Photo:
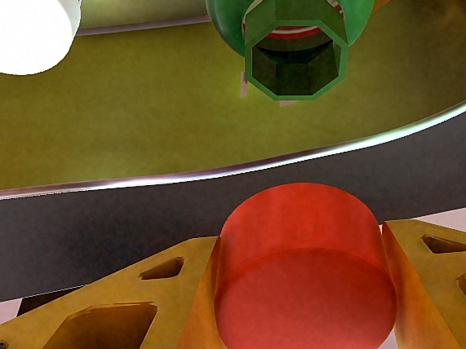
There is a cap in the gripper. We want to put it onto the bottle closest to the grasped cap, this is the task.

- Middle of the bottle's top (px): [295, 62]
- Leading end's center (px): [300, 245]
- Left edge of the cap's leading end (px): [219, 252]
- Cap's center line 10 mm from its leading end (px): [304, 293]
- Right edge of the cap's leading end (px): [381, 238]
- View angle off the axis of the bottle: 39°
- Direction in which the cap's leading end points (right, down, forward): [-0.04, -0.44, 0.90]
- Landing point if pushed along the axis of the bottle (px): [289, 108]
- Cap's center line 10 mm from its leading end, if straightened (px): [304, 301]
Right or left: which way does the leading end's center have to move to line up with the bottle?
Right
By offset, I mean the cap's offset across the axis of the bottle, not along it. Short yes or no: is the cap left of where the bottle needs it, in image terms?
Yes
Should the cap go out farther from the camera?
No
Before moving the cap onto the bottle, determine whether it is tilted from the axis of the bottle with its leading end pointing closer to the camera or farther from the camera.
Farther
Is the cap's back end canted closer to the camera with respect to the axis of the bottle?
Yes
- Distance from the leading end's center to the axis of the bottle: 0.013 m
